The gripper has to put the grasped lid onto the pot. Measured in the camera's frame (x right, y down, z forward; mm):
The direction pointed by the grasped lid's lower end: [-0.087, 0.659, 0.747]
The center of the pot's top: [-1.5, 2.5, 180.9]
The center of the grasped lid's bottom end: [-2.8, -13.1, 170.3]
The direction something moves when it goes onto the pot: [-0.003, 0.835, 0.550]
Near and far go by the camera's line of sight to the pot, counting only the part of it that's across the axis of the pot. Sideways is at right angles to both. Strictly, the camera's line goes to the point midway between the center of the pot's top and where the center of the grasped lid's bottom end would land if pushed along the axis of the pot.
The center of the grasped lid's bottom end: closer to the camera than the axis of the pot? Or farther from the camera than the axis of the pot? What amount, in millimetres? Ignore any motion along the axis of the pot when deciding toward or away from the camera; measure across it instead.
0 mm
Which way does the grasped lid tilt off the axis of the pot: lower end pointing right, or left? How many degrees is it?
left, 5°
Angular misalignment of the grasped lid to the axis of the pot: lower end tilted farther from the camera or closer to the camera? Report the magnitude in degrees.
farther, 15°
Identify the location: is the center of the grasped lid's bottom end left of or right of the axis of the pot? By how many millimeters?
left, 1 mm
